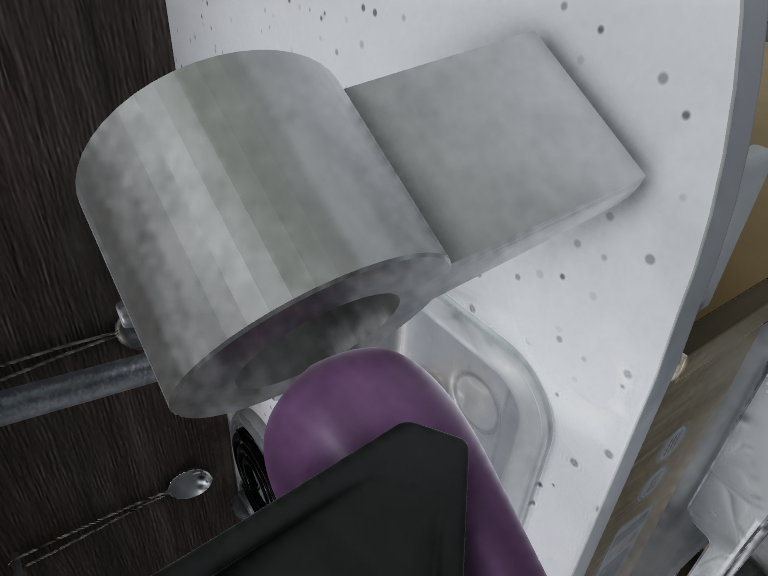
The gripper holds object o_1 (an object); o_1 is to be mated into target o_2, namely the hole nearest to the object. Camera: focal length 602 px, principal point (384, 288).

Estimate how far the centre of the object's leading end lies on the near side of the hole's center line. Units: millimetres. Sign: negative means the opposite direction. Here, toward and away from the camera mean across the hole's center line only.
10

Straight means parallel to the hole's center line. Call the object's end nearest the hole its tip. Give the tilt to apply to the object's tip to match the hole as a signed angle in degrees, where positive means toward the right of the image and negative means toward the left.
+5°

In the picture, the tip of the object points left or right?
left

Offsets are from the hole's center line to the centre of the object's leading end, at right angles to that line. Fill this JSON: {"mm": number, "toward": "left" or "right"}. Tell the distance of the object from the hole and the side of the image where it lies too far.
{"mm": 3, "toward": "left"}

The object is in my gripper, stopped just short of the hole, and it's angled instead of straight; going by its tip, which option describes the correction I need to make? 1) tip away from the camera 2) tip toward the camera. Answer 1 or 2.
1

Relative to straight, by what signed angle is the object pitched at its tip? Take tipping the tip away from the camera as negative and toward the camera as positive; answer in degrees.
+2°
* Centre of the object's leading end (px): (312, 364)
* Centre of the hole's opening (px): (320, 343)
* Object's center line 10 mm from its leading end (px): (339, 406)
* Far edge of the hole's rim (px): (328, 360)
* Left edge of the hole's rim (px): (238, 387)
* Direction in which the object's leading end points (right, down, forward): [-0.55, -0.80, 0.23]
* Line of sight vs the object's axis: 79°
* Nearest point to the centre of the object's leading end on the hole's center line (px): (332, 364)
